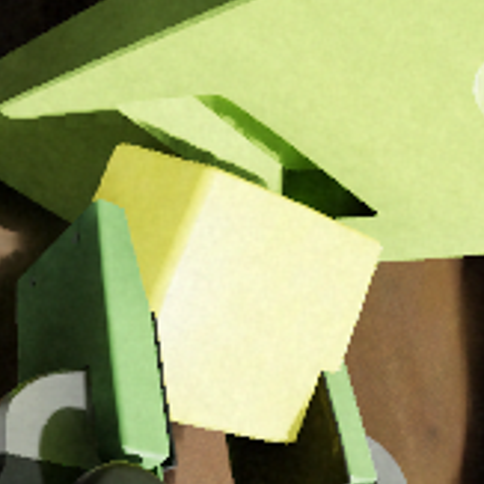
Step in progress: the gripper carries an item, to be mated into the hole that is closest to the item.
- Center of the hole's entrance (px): (249, 163)
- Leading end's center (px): (254, 192)
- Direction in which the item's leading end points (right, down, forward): [0.33, -0.92, 0.21]
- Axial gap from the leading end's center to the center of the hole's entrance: 5.2 mm
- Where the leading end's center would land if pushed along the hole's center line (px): (263, 161)
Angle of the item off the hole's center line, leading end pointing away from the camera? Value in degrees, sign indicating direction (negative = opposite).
-17
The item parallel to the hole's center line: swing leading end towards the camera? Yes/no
No
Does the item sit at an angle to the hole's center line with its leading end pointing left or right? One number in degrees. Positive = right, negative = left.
1
